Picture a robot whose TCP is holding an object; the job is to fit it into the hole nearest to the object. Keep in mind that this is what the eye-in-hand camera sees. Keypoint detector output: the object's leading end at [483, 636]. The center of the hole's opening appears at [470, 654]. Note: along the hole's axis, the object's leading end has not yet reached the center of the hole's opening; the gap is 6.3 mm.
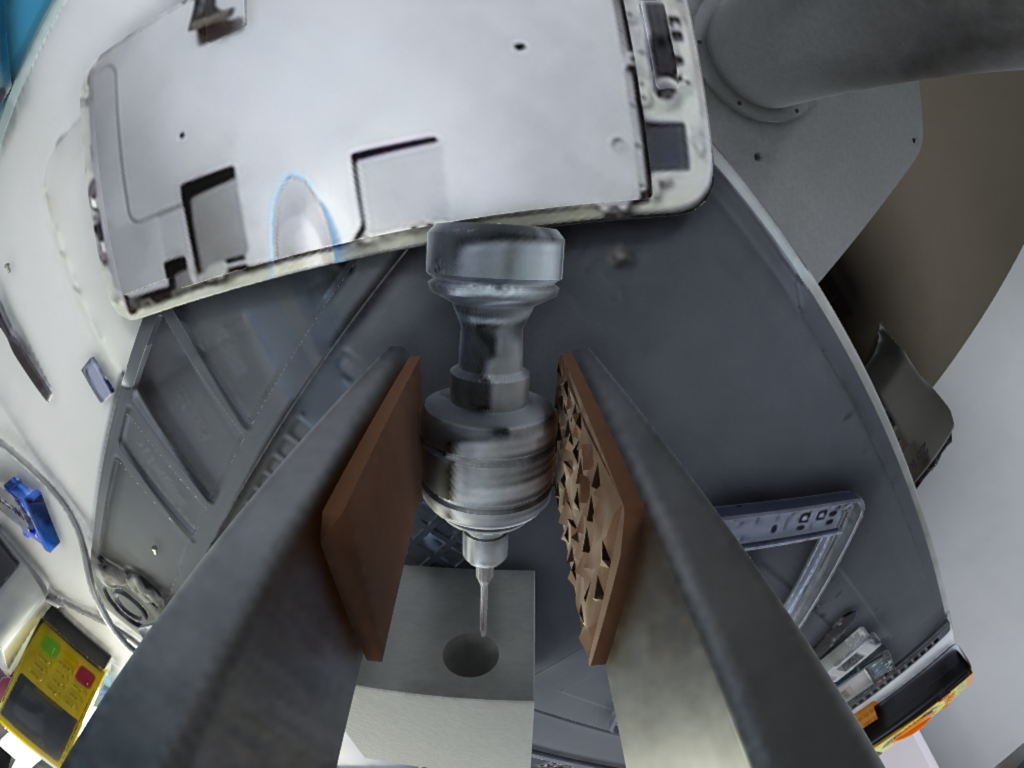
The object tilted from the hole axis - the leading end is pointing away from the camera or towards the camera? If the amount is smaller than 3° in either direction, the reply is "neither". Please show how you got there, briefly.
If it were straight, the object would be seen about 36° from end-on
It's seen about 40° from end-on
Its back end leans 40 - 36 = 4° away from the camera, so its leading end points towards the camera
=> Towards
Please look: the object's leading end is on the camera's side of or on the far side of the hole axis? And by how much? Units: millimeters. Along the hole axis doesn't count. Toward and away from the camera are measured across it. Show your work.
Leading end at [483, 636], hole at [470, 654]
Gap along the axis ≈ 6.3 mm
Pushed straight in, it lands at [484, 649]
Its miss has a component of 3.5 px away from the camera
Scale that way ≈ 3.1 px/mm
Offset = 3.5 / 3.1 = 1.1 mm
=> Far side, 1.1 mm
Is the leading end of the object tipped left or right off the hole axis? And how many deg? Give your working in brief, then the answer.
Leading end at [483, 636]
50 mm back along its center line: [488, 459]
If it were straight, that would be at [469, 471]
The difference has a component of 20.8 px right
At about 5.44 px/mm, that's 20.8 / 5.44 = 3.8 mm
Its back end leans asin(3.8 / 50) = 4° that way, so its leading end points left
=> Left, 4°
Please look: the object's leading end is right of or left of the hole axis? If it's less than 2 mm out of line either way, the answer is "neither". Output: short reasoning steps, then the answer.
Leading end at [483, 636], hole at [470, 654]
Gap along the axis ≈ 6.3 mm
Pushed straight in, it lands at [484, 649]
Its miss has a component of 14.2 px right
Scale that way ≈ 3.94 px/mm
Offset = 14.2 / 3.94 = 3.6 mm
=> Right
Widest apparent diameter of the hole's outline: 57 px
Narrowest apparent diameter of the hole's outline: 44 px
